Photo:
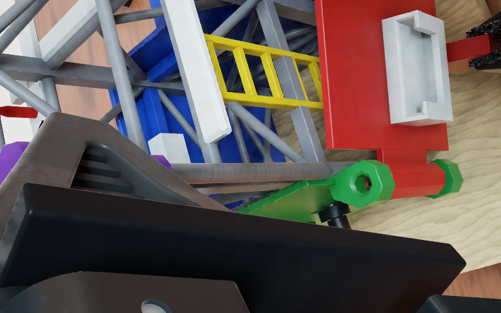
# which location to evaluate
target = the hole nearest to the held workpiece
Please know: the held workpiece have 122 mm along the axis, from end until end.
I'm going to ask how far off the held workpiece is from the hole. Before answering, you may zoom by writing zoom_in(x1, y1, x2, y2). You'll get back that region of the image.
zoom_in(280, 100, 390, 210)
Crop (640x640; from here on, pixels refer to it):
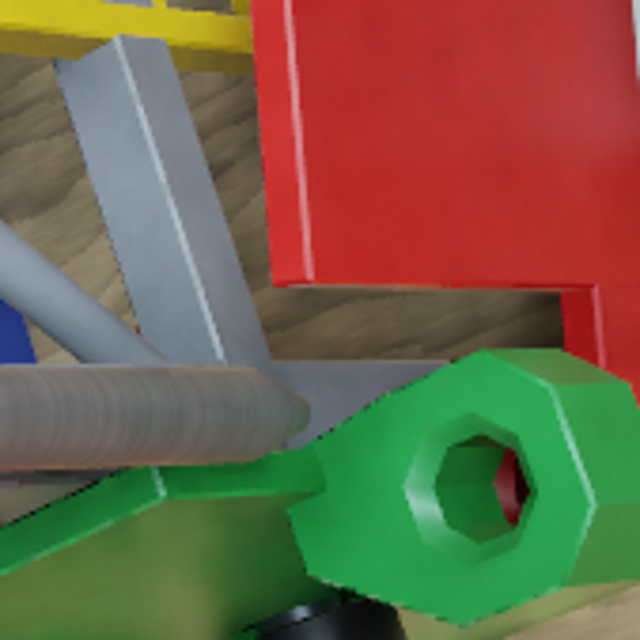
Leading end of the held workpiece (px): [299, 413]
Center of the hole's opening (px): [469, 489]
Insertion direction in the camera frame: [0.67, 0.00, 0.74]
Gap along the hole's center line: 7 mm
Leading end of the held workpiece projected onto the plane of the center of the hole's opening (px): [356, 411]
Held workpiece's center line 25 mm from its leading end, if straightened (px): [55, 421]
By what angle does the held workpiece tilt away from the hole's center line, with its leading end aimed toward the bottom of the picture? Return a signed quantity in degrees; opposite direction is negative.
0
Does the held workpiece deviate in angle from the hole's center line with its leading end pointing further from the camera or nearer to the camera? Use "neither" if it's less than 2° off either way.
neither
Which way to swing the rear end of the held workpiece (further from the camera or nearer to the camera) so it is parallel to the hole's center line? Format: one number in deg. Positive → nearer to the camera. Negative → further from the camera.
1
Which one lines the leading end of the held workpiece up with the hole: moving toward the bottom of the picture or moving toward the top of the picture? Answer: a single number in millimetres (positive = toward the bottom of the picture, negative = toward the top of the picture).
5
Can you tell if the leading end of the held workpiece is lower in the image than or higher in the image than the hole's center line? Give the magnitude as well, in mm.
Higher, 5 mm
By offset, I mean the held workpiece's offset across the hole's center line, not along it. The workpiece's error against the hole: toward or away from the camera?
Away
